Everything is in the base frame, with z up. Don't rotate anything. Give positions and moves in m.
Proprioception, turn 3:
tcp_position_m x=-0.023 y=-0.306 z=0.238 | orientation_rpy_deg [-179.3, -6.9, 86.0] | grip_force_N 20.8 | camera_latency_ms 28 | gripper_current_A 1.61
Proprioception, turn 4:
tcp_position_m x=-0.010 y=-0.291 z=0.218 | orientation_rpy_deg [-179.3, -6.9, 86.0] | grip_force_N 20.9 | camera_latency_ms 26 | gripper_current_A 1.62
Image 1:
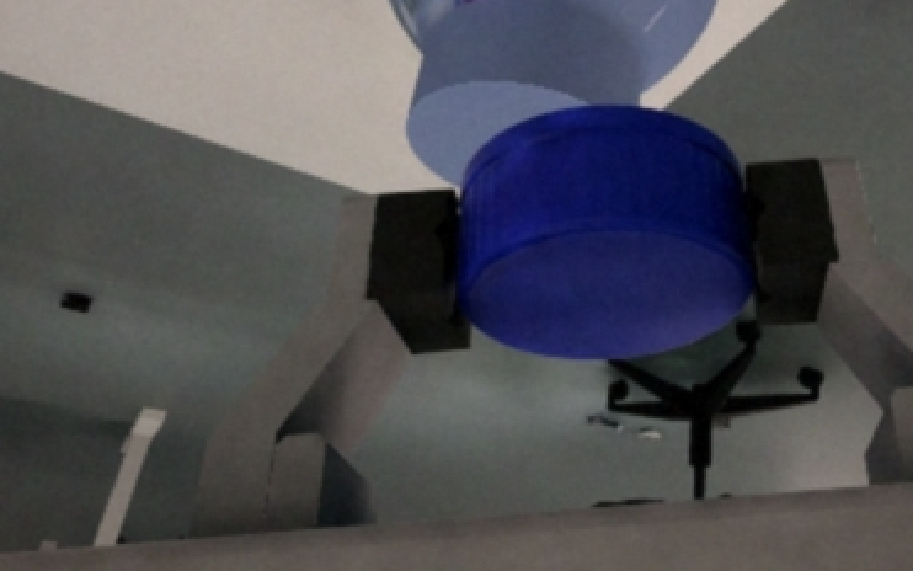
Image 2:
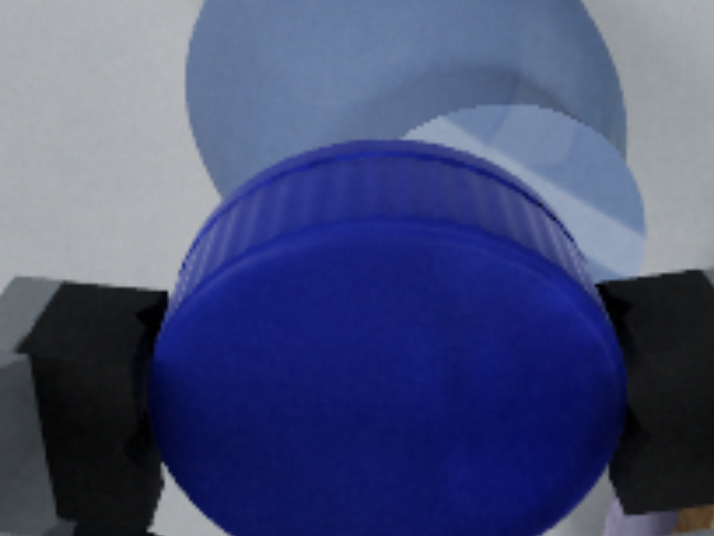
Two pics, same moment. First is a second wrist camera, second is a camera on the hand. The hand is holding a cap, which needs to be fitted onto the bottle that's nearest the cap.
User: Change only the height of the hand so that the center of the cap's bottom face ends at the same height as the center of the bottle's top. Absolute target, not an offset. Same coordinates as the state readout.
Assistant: x=-0.010 y=-0.291 z=0.209
